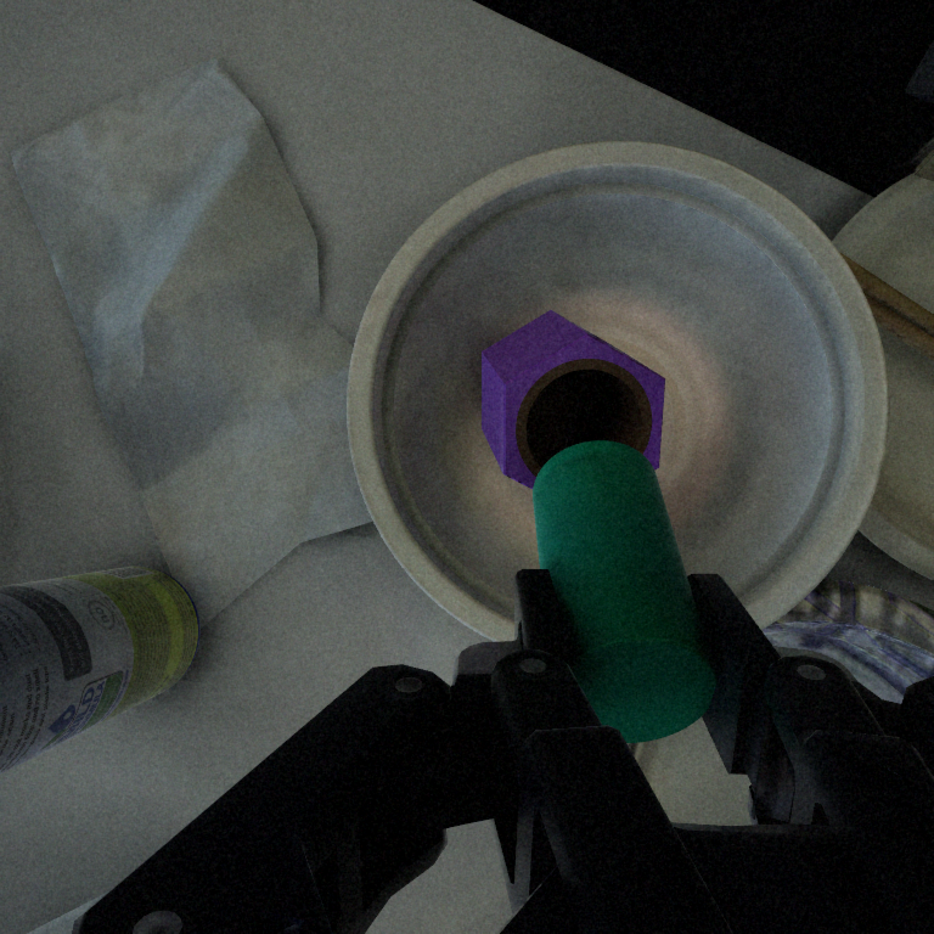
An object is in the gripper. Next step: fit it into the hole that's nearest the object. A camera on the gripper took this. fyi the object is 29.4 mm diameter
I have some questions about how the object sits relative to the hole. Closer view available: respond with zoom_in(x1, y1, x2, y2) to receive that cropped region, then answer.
zoom_in(364, 260, 934, 830)
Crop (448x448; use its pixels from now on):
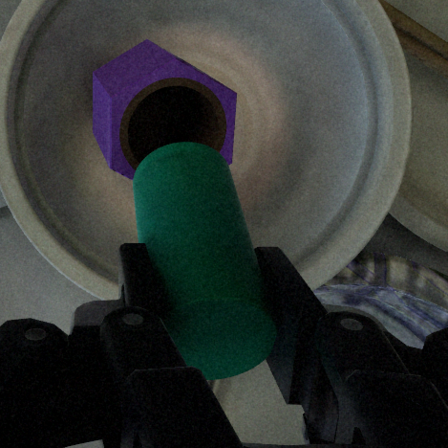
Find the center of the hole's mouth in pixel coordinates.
(173, 131)
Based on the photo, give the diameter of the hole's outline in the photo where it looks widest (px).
94 px
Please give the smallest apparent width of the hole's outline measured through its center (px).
86 px
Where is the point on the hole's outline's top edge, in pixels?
(175, 85)
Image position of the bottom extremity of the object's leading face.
(177, 217)
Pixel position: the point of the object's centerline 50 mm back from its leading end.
(207, 310)
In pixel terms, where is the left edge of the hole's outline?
(127, 133)
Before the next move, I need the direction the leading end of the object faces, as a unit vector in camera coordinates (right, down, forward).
[0.00, -0.60, 0.80]
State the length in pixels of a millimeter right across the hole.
3.0
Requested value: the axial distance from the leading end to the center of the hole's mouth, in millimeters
20 mm
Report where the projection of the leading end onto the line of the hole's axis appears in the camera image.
(190, 149)
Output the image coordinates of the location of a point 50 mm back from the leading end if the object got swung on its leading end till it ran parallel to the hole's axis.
(237, 255)
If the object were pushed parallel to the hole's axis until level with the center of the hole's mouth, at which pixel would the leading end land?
(165, 160)
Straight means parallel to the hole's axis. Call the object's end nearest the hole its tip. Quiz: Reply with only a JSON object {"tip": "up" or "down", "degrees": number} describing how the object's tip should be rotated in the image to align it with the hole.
{"tip": "down", "degrees": 18}
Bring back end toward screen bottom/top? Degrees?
Toward screen top, 18°
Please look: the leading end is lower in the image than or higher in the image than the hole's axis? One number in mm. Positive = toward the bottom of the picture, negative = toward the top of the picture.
10
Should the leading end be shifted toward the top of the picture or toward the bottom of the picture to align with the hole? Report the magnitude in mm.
up, 10 mm
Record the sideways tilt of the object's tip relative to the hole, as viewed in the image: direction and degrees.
Right, 6°
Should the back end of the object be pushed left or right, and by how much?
Right, 6°
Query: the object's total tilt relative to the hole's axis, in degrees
19°
